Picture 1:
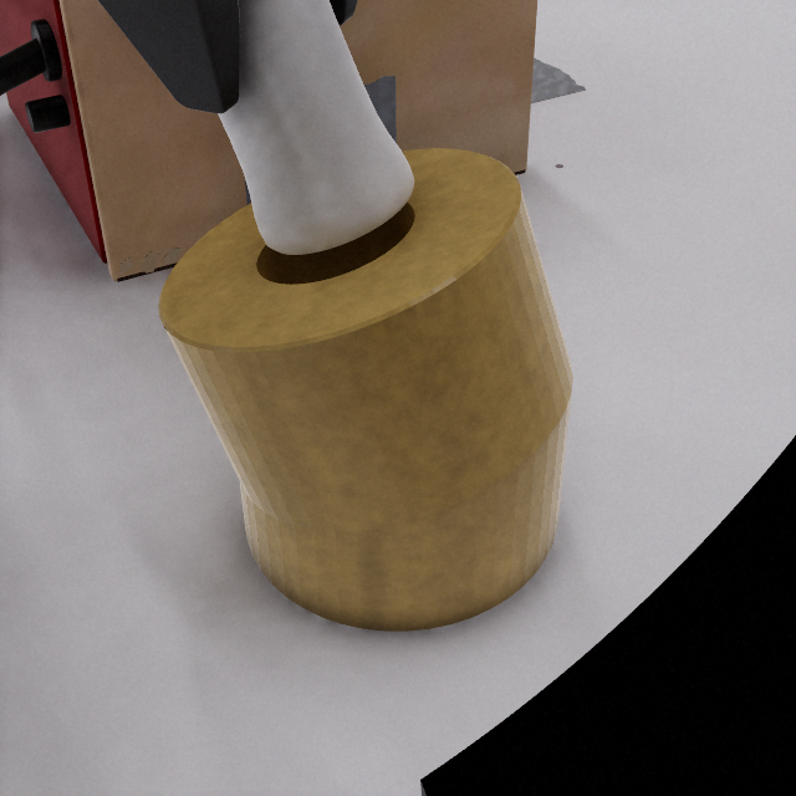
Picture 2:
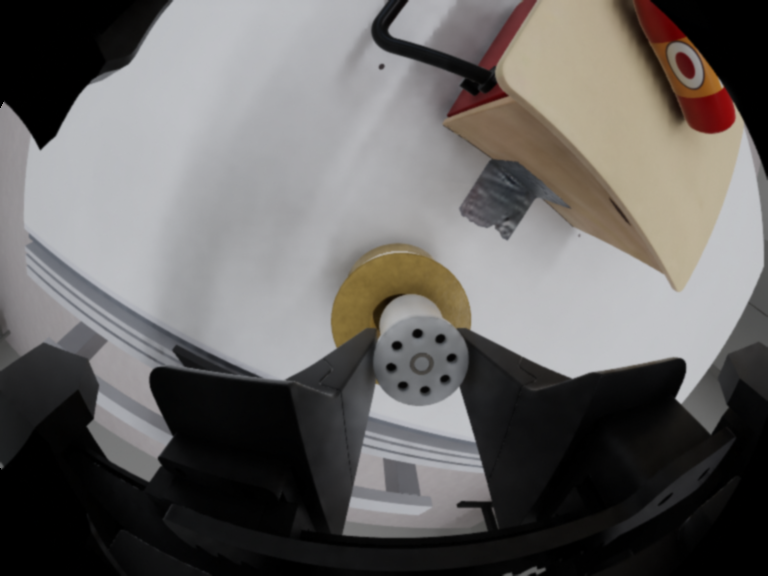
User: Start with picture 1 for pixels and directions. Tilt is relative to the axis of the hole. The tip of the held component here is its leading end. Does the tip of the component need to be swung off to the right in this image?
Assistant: No.
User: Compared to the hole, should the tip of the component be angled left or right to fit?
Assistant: Left.
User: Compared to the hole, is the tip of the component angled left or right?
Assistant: Right.
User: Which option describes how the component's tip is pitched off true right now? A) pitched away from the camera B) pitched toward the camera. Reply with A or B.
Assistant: B
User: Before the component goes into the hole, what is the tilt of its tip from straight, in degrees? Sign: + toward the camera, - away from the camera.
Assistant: +2°
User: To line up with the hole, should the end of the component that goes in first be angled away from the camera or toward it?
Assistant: away
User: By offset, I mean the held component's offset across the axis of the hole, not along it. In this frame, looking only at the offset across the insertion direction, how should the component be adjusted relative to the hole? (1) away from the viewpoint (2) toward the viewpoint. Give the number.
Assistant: 2
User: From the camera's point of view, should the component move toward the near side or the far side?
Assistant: Toward the near side.
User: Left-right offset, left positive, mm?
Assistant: -2.7 mm
